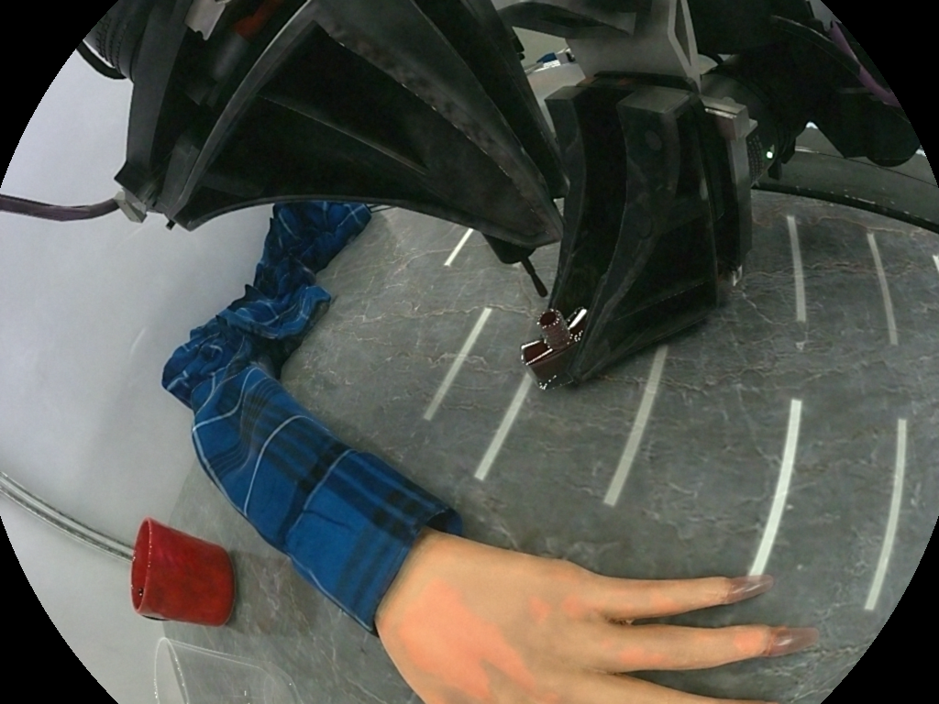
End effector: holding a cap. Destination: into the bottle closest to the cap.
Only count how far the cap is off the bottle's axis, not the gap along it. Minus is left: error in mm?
3.2 mm
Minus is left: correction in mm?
-3.2 mm
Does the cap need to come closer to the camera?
No.
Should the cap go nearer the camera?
No
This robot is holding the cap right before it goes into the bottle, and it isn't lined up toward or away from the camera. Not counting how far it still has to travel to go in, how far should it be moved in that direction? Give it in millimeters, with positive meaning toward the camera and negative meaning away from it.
-1.3 mm
